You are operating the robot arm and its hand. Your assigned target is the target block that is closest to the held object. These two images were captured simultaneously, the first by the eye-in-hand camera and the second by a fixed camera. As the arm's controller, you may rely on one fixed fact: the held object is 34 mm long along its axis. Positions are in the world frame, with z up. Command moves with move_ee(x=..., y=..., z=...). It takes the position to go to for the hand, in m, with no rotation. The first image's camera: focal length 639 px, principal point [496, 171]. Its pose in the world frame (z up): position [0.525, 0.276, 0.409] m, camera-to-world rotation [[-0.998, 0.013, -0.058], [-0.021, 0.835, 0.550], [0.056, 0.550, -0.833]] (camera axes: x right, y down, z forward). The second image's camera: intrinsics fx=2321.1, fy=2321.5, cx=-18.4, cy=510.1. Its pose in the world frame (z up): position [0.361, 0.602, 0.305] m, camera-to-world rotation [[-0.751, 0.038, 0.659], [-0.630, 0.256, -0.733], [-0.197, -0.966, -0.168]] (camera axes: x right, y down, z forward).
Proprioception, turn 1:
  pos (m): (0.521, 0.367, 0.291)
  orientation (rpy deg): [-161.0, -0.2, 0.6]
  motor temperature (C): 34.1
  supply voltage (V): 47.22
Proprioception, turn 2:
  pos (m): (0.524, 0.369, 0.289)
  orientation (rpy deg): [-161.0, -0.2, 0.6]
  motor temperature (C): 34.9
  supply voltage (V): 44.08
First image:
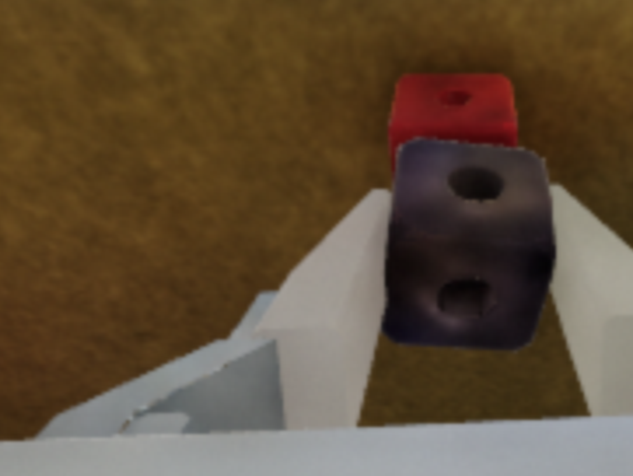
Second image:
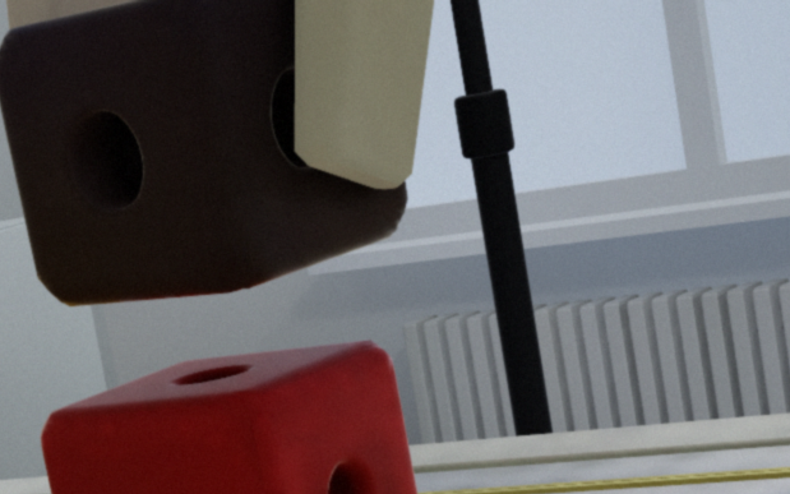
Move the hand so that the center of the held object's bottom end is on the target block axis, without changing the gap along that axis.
move_ee(x=0.526, y=0.373, z=0.289)
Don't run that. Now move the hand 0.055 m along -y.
move_ee(x=0.524, y=0.314, z=0.289)
